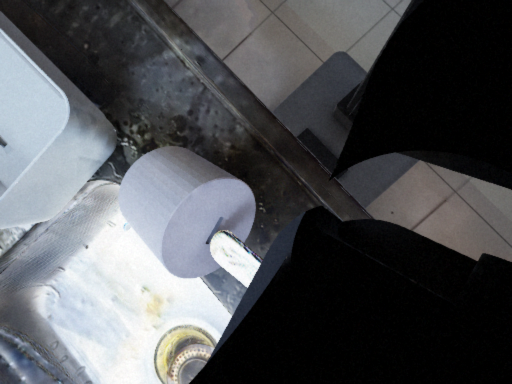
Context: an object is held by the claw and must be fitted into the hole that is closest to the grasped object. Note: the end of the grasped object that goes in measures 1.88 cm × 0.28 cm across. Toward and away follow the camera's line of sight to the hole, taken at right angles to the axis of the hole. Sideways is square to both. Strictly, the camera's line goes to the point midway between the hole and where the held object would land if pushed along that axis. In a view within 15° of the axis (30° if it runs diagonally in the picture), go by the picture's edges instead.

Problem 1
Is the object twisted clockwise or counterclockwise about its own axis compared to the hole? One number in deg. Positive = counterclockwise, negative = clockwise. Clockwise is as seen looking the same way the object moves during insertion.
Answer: 0

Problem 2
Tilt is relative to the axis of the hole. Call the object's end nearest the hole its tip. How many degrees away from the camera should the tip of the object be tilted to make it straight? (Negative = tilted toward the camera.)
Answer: -5°

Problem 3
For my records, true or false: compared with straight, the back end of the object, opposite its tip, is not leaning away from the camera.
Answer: True

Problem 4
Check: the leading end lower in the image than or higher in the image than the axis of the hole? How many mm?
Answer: lower, 3.7 mm

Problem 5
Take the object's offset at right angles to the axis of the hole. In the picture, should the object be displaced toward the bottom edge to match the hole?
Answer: No

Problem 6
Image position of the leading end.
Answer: (213, 237)

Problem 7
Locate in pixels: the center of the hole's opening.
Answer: (214, 230)

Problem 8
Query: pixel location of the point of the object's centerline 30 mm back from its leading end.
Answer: (243, 263)

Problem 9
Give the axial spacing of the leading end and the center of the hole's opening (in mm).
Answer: 1.2 mm

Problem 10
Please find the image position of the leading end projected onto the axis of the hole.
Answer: (215, 231)

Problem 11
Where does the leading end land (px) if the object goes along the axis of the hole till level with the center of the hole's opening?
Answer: (212, 236)
